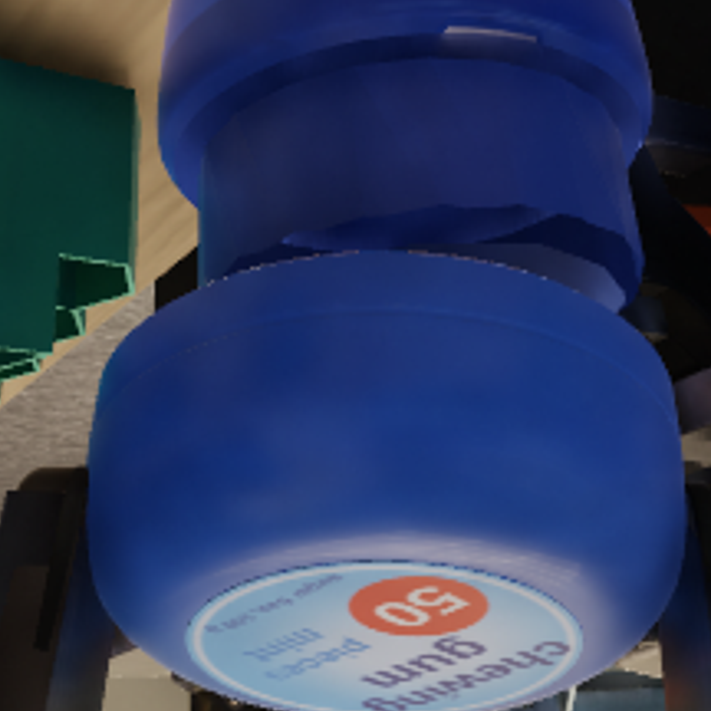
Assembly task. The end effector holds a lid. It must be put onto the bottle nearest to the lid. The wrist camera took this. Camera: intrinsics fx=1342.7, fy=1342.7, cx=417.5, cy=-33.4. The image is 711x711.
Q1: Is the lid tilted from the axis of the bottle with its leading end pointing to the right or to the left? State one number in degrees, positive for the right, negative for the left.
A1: 4

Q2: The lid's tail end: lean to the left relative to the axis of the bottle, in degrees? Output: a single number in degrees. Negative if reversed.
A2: 4

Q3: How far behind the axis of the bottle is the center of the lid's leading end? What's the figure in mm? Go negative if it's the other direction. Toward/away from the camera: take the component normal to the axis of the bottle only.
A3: -11.1

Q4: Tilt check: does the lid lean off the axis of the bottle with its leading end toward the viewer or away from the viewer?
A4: away

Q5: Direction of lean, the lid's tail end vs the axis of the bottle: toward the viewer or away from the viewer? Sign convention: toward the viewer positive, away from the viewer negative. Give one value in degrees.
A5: 12
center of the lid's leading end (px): (387, 410)
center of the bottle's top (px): (427, 323)
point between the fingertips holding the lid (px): (389, 482)
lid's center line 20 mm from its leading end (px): (387, 631)
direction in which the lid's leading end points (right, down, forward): [-0.01, -0.69, 0.72]
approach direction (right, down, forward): [-0.09, -0.82, 0.56]
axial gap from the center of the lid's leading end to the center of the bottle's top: 12.1 mm
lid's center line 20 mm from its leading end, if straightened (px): (405, 643)
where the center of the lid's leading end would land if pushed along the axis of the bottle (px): (378, 289)
